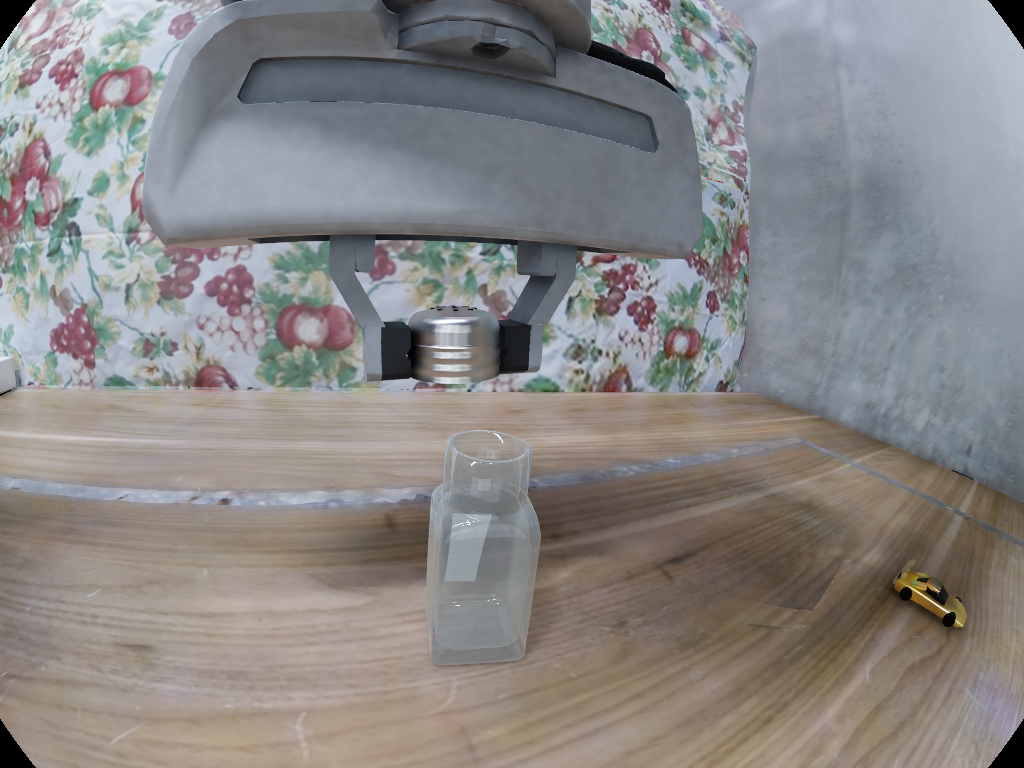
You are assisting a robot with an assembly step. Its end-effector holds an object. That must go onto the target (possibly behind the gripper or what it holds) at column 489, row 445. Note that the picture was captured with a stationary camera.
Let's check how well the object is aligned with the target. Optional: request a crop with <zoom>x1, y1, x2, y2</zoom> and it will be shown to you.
<zoom>370, 220, 660, 510</zoom>
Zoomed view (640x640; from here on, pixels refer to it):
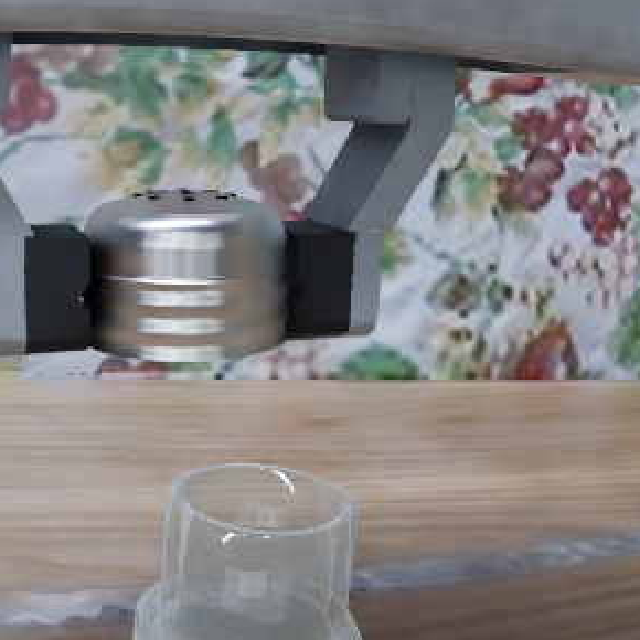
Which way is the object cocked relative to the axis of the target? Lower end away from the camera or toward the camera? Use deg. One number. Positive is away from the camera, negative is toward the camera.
1
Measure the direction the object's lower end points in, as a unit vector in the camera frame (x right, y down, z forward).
[-0.03, 0.96, 0.26]
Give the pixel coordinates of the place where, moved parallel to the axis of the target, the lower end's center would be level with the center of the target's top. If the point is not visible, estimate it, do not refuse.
(174, 471)
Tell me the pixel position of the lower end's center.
(184, 334)
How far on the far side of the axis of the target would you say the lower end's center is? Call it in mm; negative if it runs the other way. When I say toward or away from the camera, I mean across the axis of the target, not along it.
7.8
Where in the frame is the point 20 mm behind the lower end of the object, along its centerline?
(184, 206)
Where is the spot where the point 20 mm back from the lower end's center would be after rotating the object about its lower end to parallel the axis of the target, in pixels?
(194, 206)
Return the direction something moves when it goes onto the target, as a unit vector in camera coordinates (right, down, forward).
[-0.11, 0.97, 0.23]
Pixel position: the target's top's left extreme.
(166, 489)
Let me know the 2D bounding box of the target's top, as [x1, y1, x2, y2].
[166, 463, 359, 537]
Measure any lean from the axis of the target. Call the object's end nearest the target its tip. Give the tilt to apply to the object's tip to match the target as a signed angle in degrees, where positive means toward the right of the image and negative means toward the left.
-4°
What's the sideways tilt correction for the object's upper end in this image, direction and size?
Right, 4°
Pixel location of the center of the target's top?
(263, 497)
